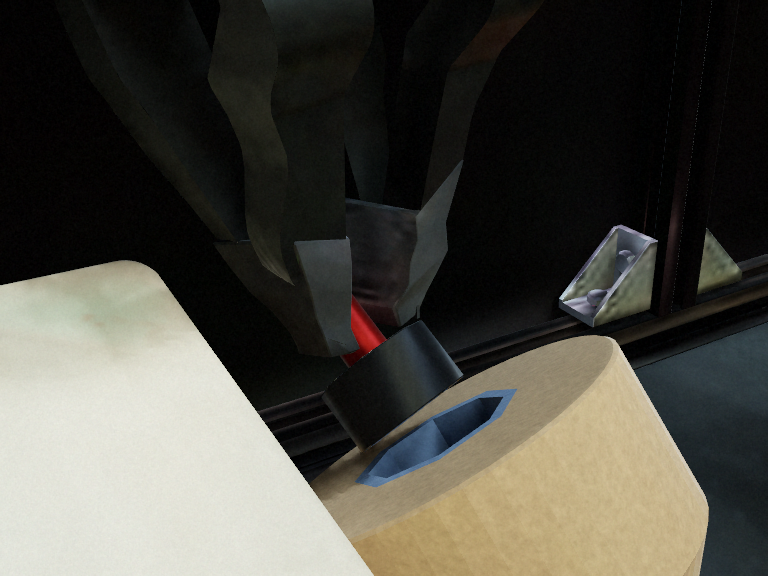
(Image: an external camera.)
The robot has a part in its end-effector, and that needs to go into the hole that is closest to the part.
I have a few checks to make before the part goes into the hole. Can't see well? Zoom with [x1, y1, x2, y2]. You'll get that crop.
[310, 270, 600, 560]
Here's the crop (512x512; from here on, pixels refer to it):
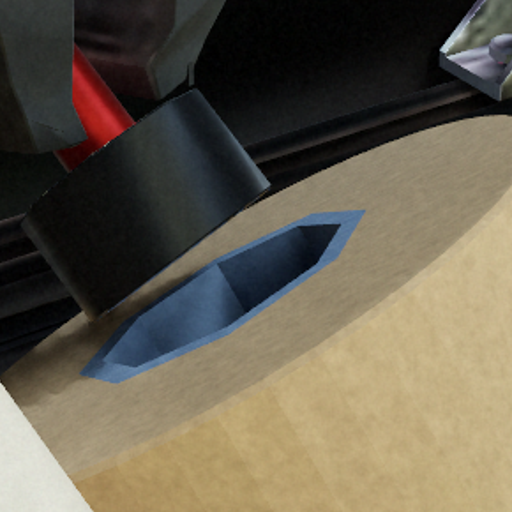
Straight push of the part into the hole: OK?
No. Swing the part's back end 6° right and 11° towards the camera, pivoting on its leading end. Move the part 1.7 mm right and 7.4 mm towards the camera. Then guide it straight in.
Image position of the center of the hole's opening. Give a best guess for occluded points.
(221,292)
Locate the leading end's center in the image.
(182,255)
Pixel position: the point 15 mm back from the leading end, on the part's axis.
(103,150)
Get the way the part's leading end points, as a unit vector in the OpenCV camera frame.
[0.60, 0.79, -0.14]
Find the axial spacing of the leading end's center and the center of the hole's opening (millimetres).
4.3 mm
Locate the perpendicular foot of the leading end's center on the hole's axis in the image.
(201,258)
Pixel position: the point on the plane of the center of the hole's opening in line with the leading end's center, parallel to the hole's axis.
(201,288)
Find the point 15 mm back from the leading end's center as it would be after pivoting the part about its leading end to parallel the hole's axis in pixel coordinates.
(116,142)
